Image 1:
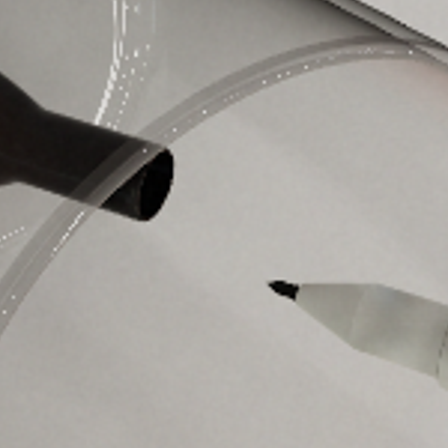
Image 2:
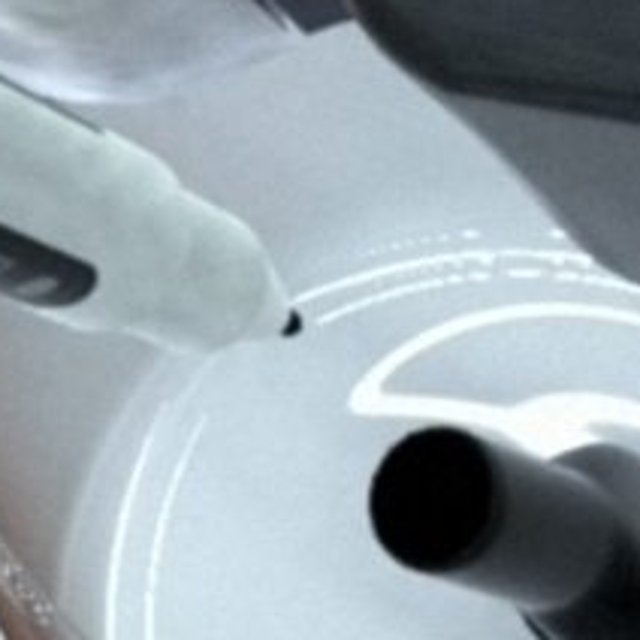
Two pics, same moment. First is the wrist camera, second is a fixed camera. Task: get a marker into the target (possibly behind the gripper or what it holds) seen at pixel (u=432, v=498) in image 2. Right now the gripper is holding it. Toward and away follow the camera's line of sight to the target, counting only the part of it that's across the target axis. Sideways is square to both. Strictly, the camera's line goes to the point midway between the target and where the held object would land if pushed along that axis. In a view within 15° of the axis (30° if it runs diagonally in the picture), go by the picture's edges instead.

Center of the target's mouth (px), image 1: (156,184)
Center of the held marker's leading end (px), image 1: (265,282)
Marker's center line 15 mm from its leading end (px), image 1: (373,318)
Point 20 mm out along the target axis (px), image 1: (297,228)
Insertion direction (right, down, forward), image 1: [-0.92, -0.25, 0.29]
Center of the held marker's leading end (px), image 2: (303,329)
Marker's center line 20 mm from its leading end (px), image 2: (154,260)
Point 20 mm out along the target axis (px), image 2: (287,446)
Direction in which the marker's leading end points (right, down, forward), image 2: [0.35, 0.09, 0.93]
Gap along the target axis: 17.4 mm
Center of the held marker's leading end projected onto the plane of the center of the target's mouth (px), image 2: (427,382)
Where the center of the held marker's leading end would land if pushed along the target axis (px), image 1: (144,243)
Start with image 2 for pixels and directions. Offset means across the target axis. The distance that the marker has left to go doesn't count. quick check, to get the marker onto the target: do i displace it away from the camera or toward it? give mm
toward the camera, 3.5 mm
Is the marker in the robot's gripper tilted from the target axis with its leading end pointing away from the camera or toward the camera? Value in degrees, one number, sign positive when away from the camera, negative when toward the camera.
4
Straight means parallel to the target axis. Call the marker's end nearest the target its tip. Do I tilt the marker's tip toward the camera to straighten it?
Yes.
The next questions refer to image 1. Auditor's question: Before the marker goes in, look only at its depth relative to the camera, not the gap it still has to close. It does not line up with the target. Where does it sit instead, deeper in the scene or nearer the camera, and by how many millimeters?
Deeper in the scene, 2.3 mm
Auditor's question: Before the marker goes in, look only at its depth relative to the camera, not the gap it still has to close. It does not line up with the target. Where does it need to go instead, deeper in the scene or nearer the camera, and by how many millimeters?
Nearer the camera, 2.3 mm
